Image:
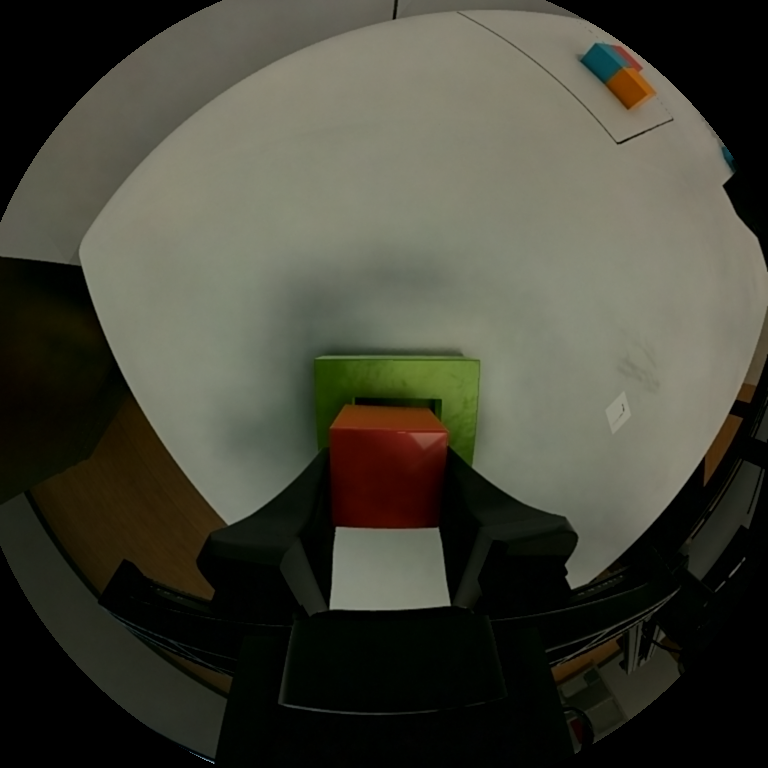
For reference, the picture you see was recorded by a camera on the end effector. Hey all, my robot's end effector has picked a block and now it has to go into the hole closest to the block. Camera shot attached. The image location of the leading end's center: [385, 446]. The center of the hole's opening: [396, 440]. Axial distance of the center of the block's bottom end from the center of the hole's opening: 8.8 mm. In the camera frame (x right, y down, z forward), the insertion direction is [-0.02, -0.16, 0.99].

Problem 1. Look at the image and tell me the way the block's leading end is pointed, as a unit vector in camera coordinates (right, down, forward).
[-0.01, -0.11, 0.99]

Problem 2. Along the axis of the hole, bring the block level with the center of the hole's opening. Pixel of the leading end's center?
[385, 440]

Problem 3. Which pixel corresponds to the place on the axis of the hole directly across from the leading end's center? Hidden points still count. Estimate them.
[398, 446]

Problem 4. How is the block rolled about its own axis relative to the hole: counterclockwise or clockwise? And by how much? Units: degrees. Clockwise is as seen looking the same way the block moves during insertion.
clockwise, 1.7°

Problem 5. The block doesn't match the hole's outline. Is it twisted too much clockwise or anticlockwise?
clockwise

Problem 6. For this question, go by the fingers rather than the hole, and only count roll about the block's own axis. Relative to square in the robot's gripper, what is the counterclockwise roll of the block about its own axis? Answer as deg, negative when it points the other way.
-2.9

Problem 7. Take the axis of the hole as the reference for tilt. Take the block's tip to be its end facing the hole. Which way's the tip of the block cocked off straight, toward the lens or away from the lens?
Away

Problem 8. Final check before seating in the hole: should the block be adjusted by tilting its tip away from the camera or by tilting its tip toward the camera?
It should be adjusted by tilting its tip 2.8° toward the camera.

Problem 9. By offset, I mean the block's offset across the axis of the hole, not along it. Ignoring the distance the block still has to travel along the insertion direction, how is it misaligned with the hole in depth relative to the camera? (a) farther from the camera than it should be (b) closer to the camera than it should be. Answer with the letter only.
b

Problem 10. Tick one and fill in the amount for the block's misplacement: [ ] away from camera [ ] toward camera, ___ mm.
Toward camera, 1 mm

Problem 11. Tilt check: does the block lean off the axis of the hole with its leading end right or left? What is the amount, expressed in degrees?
right, 0.3°
